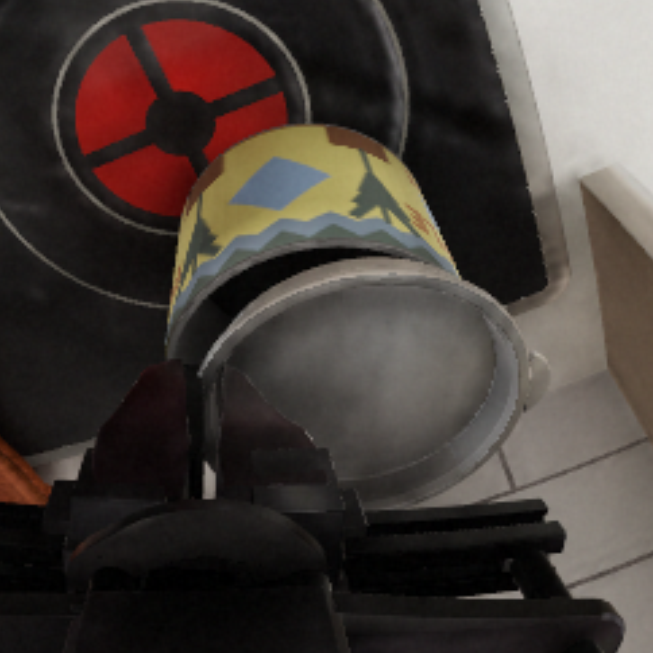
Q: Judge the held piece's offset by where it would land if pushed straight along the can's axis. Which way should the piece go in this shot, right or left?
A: It should go left.

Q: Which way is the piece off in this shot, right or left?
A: It's off to the right.

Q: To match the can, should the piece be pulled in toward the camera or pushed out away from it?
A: Pulled in
